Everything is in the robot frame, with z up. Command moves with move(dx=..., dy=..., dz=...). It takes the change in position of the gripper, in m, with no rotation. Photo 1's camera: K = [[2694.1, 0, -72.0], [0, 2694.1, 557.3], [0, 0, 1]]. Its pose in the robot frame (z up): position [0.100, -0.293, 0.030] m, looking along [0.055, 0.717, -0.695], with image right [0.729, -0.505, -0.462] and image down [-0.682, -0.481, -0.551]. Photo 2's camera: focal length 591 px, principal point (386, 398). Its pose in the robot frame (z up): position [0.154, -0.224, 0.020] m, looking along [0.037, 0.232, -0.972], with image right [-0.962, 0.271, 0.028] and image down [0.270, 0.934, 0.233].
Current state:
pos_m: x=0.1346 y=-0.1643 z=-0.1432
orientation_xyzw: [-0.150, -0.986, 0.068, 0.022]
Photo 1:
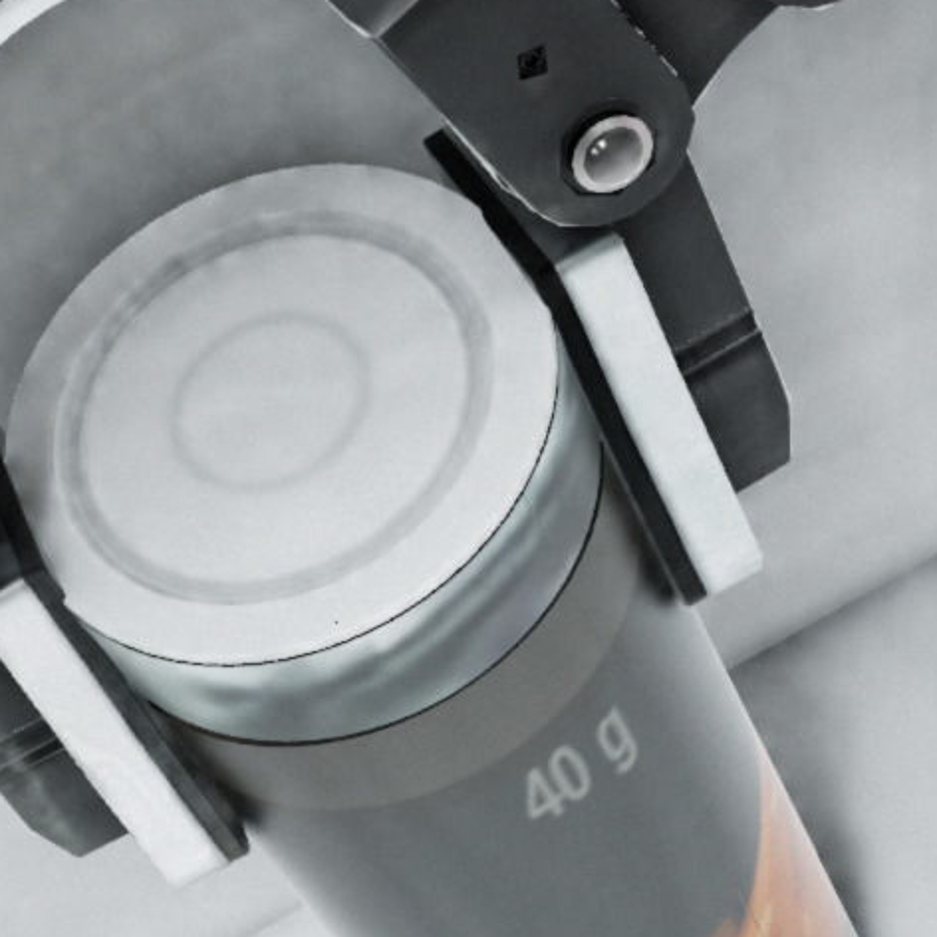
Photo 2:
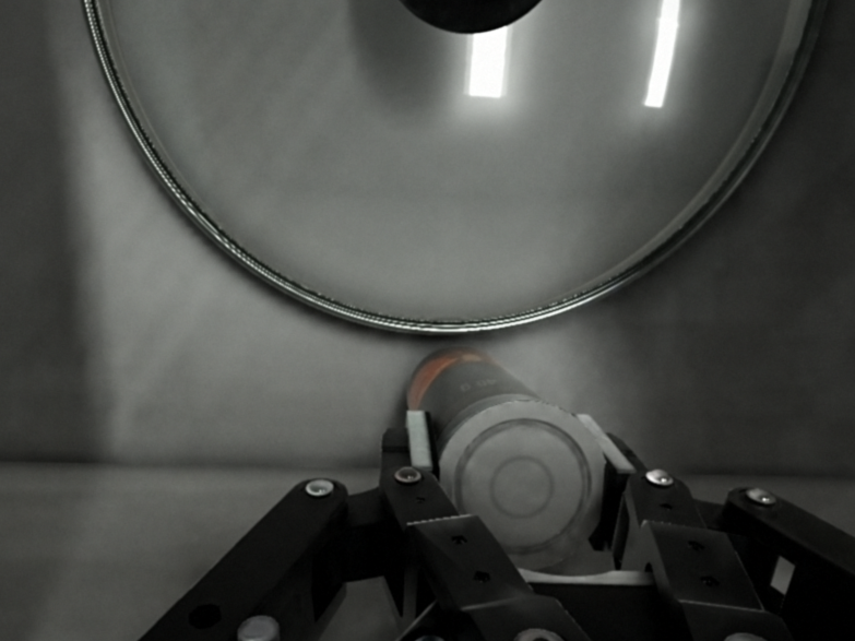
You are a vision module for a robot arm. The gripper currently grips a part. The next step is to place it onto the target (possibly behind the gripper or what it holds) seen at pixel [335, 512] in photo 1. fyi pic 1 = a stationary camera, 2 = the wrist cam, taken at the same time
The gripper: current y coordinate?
-0.1643 m
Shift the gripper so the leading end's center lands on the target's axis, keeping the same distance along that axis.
move(dx=-0.0001, dy=0.0003, dz=0.0000)
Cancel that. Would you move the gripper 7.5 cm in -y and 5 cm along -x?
move(dx=-0.0500, dy=-0.0750, dz=0.0000)
